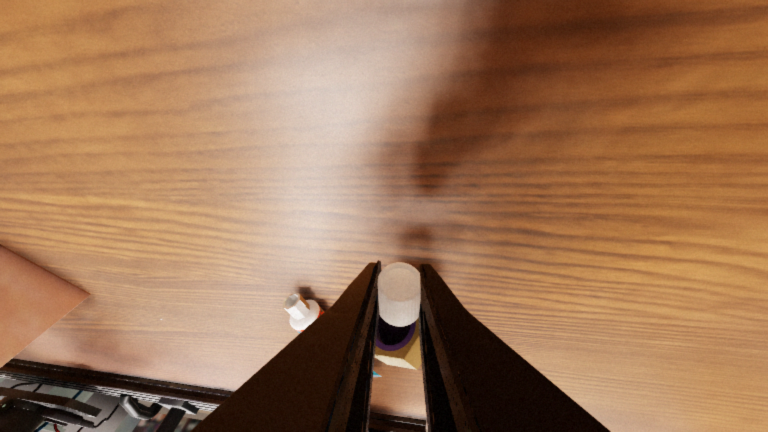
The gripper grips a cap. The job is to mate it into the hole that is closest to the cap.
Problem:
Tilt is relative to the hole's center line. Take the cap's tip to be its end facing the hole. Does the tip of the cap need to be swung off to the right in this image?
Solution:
Yes.
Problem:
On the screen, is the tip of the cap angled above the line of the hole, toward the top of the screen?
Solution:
No
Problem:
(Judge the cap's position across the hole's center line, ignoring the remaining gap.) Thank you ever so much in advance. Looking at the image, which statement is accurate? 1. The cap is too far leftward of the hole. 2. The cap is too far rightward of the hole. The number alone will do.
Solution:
2
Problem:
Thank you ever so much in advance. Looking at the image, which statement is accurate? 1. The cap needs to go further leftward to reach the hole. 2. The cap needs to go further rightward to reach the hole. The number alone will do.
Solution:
1
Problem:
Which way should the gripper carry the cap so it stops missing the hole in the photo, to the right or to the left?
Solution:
It should carry it to the left.
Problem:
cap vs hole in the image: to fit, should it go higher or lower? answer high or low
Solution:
low
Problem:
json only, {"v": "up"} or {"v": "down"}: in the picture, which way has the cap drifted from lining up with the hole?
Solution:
{"v": "up"}
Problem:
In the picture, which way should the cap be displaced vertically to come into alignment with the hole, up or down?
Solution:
Down
